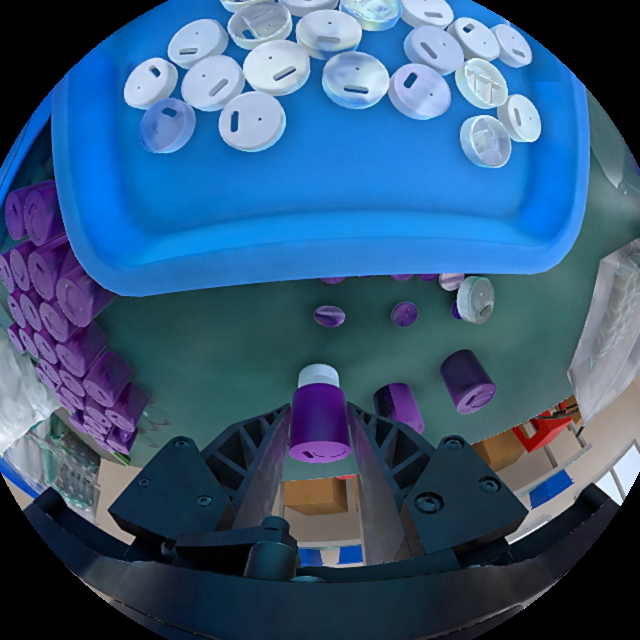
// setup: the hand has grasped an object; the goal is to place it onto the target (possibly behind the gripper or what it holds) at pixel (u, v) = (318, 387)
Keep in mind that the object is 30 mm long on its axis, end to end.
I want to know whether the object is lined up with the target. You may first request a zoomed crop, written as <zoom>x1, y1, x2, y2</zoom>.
<zoom>250, 330, 400, 480</zoom>
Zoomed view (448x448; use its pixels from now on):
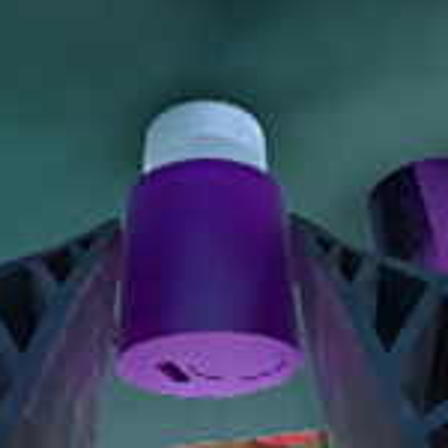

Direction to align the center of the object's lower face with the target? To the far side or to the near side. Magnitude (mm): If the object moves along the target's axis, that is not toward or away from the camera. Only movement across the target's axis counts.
far side, 5.1 mm

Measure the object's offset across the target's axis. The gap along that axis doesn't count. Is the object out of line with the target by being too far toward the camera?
Yes

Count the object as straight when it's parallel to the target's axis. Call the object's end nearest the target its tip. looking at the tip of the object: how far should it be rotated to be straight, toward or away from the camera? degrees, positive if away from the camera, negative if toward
+3.9°

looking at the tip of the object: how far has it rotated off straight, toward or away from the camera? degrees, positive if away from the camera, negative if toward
-3.9°
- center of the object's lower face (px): (204, 205)
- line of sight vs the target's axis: 49.5°
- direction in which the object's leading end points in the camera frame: [-0.03, -0.61, 0.79]
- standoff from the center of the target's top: 11.8 mm
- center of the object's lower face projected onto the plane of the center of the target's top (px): (203, 154)
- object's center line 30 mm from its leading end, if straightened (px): (209, 362)
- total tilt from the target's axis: 3.9°
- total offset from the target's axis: 5.2 mm
